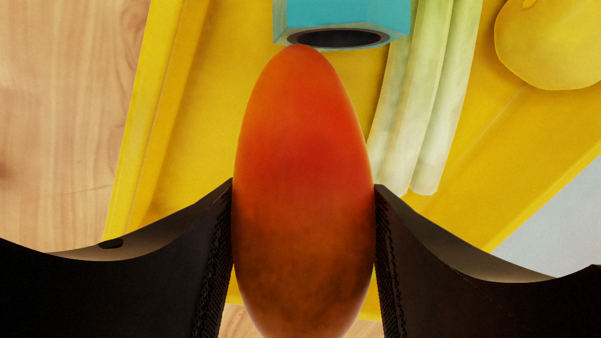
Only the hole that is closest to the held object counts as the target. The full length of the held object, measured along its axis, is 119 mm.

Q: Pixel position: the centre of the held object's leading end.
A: [298, 47]

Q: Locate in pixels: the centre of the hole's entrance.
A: [338, 39]

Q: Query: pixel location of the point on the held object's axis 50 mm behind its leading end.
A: [300, 165]

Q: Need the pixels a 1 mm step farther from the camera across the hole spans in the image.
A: 0.5

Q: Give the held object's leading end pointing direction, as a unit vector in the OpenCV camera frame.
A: [-0.02, -0.98, 0.18]

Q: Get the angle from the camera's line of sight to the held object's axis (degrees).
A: 61.5°

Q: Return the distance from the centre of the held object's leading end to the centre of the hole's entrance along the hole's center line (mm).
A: 3.9 mm

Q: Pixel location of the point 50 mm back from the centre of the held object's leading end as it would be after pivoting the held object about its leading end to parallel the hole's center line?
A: [299, 166]

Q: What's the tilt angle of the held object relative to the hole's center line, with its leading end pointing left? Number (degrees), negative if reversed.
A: 1.2

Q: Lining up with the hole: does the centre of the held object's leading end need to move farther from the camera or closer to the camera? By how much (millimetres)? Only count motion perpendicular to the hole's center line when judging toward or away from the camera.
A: farther, 6.0 mm

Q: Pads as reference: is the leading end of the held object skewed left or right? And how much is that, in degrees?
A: left, 3.8°

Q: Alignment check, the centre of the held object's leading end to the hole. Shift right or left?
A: right

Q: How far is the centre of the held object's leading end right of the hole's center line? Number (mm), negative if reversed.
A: -16.6

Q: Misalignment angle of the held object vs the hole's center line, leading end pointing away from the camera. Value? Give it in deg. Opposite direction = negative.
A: 17.5

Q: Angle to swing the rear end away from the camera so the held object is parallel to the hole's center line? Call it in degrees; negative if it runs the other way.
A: 17.5
